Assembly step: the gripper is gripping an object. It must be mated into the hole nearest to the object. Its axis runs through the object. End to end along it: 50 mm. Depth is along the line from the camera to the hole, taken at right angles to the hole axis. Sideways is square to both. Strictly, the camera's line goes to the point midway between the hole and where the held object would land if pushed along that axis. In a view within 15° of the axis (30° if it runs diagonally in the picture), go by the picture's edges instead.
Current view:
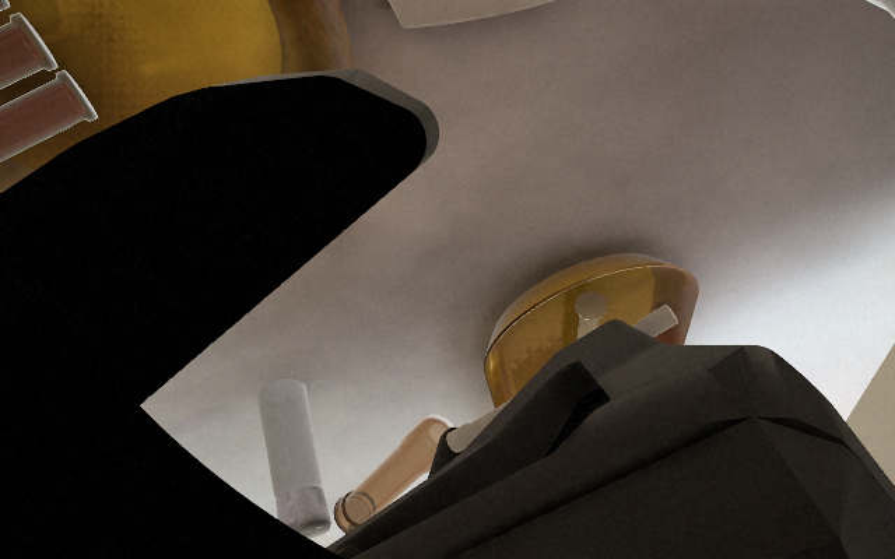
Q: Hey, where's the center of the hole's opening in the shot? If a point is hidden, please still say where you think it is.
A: [439, 434]
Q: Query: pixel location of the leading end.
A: [452, 443]
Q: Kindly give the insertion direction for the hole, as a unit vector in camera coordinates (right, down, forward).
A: [-0.48, 0.65, 0.58]
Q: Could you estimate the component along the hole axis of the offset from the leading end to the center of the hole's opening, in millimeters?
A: 3.3 mm
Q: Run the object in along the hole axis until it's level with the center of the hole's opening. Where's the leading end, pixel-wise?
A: [444, 451]
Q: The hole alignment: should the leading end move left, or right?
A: left
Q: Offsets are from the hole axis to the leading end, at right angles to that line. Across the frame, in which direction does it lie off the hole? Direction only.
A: right
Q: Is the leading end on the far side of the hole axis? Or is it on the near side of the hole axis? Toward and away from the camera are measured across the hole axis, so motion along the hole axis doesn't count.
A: near side
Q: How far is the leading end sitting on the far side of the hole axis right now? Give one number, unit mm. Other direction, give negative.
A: -2.4
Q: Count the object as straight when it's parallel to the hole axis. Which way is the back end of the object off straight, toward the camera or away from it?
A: Away from the camera, by 14°.
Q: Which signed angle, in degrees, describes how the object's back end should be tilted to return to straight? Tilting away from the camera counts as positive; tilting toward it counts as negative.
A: -14°
